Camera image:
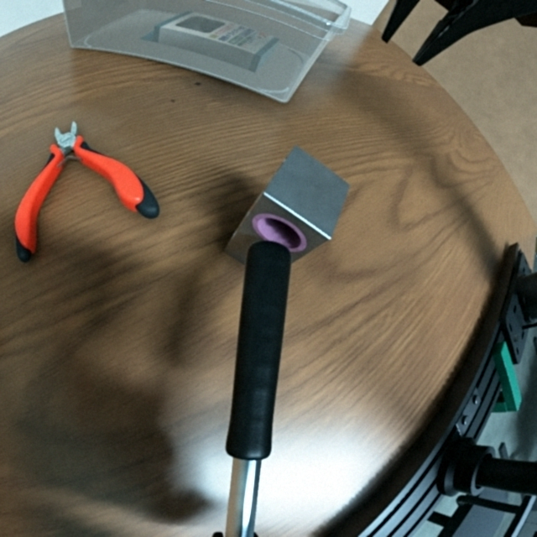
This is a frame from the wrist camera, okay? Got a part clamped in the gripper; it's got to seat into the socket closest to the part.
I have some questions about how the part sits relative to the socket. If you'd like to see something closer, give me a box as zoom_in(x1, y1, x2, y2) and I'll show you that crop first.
zoom_in(170, 190, 400, 420)
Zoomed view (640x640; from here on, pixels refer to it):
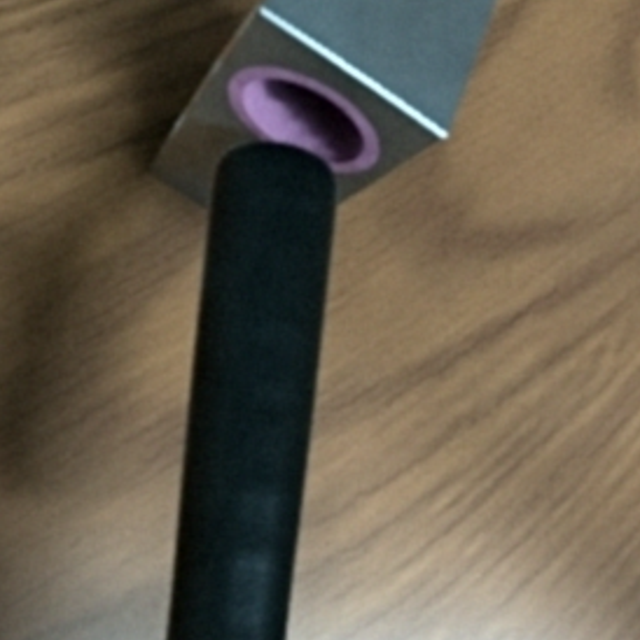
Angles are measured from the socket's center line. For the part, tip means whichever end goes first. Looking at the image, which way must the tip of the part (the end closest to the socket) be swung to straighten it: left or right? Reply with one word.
right
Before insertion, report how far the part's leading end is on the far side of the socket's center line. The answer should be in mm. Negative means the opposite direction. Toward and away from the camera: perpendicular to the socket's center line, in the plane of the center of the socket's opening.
0.5
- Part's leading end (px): (278, 159)
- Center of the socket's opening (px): (302, 122)
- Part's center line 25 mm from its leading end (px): (261, 312)
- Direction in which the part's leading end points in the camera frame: [0.10, -0.89, 0.44]
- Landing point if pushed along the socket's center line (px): (298, 122)
